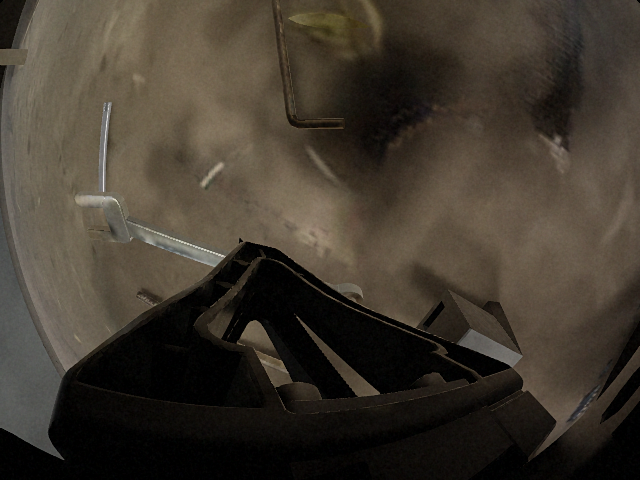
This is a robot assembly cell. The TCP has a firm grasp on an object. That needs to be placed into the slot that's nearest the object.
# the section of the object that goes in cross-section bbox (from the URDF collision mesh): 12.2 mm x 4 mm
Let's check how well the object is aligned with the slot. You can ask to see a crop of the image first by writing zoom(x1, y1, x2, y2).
zoom(290, 270, 450, 430)
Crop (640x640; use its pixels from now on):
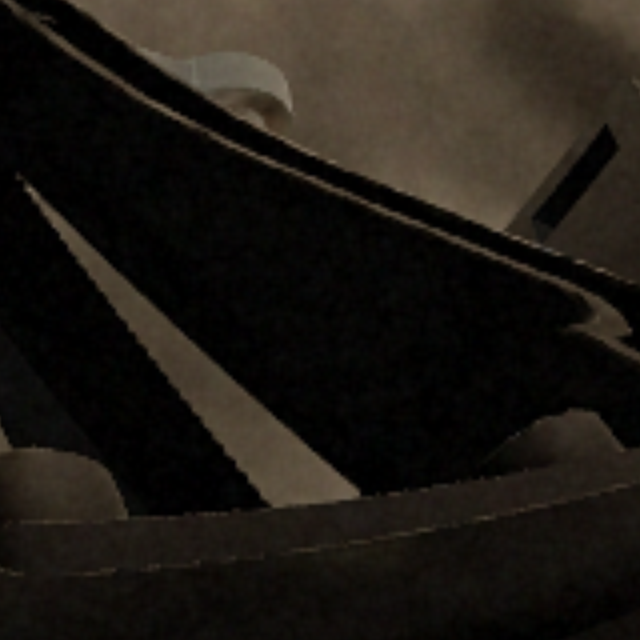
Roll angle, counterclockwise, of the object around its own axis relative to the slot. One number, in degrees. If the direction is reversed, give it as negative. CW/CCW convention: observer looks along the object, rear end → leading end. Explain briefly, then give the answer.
Across its leading end, its midline runs from [278, 113] to [284, 146]
Matched to the slot, that would run from [276, 117] to [287, 142]
So it's rolled about 15° clockwise
Final answer: -15
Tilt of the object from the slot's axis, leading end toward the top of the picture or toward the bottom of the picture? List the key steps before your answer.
Leading end at [281, 129]
10 mm back along its center line: [185, 103]
If it were straight, that would be at [187, 81]
The difference has a component of 19.5 px toward the bottom of the picture
At about 11.07 px/mm, that's 19.5 / 11.07 = 1.8 mm
Its rear end leans asin(1.8 / 10) = 10° that way, so its leading end points toward the top of the picture
Final answer: Up
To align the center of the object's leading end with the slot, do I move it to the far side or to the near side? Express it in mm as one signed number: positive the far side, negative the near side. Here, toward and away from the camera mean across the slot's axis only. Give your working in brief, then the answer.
Leading end at [281, 129], slot at [574, 184]
Gap along the axis ≈ 32.0 mm
Pushed straight in, it lands at [548, 262]
Its miss has a component of 13.7 px to the near side
Scale that way ≈ 4.8 px/mm
Offset = 13.7 / 4.8 = 2.9 mm
Final answer: 2.9
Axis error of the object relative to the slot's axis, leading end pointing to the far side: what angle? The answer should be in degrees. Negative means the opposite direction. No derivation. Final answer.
14
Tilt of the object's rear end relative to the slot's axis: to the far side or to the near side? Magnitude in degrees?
Near side, 14°
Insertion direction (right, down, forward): [0.88, 0.48, 0.03]
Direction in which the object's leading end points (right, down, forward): [0.91, 0.32, 0.28]
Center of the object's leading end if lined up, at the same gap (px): [315, 48]
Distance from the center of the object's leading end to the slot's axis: 8.7 mm
